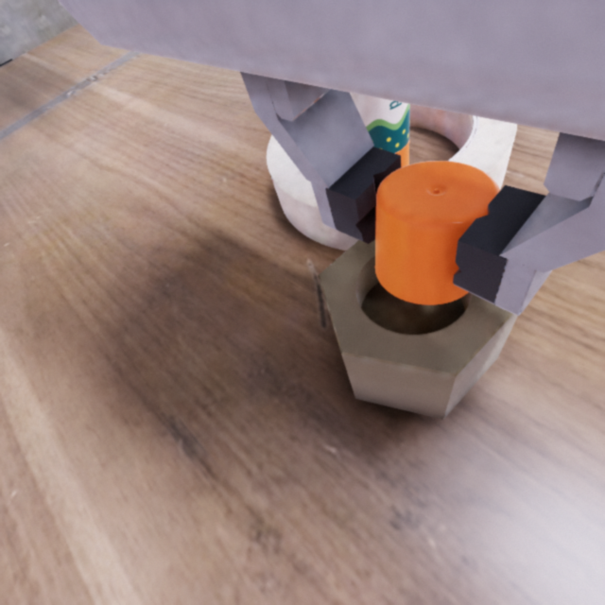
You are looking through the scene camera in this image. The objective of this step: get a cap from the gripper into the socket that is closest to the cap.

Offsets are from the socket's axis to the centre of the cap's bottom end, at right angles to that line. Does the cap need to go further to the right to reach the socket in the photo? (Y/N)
N

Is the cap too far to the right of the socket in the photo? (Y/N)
Y

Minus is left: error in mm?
3.3 mm

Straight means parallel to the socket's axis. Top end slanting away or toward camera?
away

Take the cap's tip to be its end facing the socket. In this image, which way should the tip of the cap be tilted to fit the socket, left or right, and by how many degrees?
Right, 3 degrees
